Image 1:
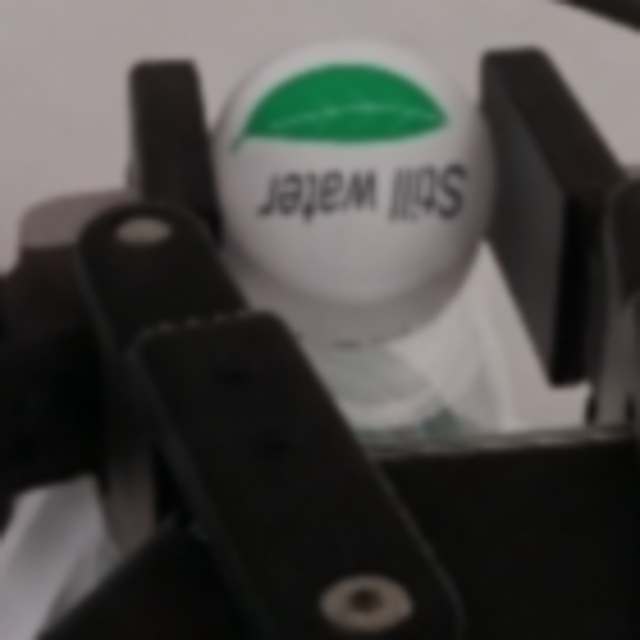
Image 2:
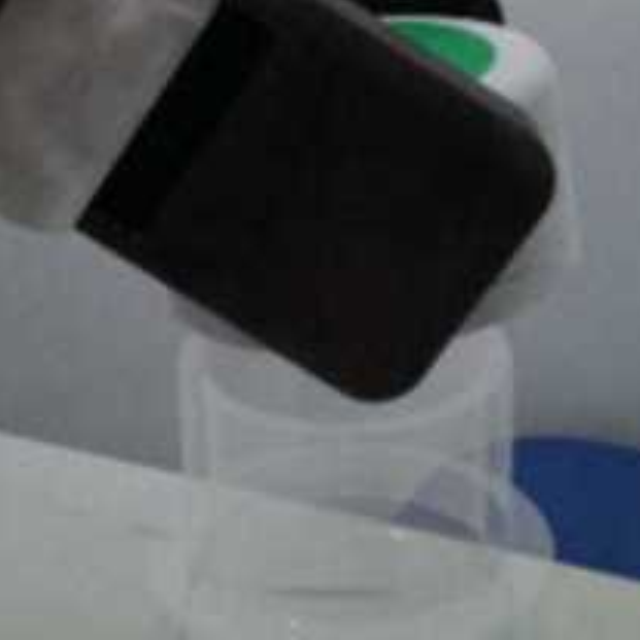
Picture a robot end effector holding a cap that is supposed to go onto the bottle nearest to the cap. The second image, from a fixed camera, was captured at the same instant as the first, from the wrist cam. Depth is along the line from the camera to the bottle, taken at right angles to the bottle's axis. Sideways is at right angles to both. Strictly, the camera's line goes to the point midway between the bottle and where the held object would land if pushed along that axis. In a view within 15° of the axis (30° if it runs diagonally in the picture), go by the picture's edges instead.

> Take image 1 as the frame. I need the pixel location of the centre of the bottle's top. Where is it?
(388, 247)
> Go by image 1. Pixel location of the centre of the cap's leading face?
(339, 216)
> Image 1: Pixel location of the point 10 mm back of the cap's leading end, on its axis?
(348, 183)
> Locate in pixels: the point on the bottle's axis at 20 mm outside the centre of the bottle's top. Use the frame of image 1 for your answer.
(418, 165)
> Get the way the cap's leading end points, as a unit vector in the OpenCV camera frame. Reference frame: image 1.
[0.06, 0.48, 0.88]
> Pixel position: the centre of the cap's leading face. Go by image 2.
(369, 267)
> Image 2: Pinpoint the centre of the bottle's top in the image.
(345, 351)
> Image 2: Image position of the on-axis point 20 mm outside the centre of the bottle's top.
(340, 105)
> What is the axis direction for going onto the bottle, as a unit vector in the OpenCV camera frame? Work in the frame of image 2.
[0.03, 0.94, 0.33]
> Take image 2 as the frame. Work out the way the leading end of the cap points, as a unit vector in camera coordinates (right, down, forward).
[0.12, 0.95, 0.29]
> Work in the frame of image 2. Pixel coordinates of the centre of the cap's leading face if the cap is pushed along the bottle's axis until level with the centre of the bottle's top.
(370, 315)
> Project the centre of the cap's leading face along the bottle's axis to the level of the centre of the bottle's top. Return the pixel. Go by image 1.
(334, 232)
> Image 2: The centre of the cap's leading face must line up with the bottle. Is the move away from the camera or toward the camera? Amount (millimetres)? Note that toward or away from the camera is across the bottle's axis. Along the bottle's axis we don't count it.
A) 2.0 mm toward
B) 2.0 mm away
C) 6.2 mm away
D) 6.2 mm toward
D
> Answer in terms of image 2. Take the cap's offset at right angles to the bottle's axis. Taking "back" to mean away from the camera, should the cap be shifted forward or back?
forward
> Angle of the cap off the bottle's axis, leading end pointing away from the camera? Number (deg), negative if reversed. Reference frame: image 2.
-2
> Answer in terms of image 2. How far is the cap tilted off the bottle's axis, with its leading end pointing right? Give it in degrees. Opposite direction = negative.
6
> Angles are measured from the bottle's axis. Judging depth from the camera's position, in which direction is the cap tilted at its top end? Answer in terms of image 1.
Toward the camera's position
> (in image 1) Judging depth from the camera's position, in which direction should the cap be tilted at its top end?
Away from the camera's position
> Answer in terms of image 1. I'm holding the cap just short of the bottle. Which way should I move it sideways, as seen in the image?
Right.
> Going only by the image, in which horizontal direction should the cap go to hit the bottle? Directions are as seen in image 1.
Rightward
